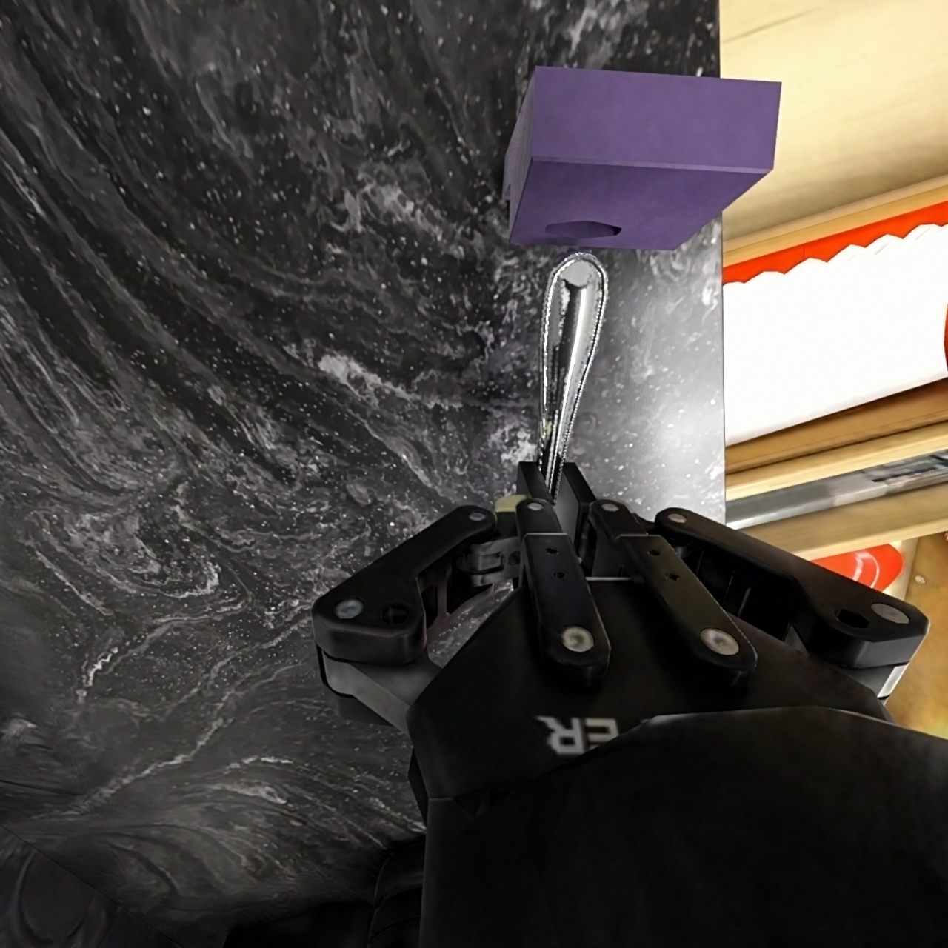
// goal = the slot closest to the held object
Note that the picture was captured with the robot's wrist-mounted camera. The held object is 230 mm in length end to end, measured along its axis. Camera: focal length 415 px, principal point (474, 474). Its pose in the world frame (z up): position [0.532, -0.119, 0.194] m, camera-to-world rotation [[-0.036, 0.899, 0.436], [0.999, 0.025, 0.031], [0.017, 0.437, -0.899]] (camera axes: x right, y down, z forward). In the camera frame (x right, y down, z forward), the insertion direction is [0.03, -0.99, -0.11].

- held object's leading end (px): (581, 250)
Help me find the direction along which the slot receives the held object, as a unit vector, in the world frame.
[-0.94, 0.00, -0.34]
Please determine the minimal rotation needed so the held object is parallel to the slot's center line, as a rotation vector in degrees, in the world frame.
[0, -26, -1]
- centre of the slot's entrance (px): (582, 230)
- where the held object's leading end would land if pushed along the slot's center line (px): (582, 229)
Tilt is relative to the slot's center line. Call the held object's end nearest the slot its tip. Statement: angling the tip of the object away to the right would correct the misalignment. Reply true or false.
false
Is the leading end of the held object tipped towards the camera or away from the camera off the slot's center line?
towards
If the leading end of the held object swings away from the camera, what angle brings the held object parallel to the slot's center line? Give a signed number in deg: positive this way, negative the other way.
25.9
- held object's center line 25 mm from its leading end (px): (569, 337)
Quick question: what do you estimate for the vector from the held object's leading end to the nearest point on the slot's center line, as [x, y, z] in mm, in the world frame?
[0.1, 0.2, -0.2]
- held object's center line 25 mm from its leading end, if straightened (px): (576, 337)
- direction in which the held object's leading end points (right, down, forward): [0.02, -0.84, -0.54]
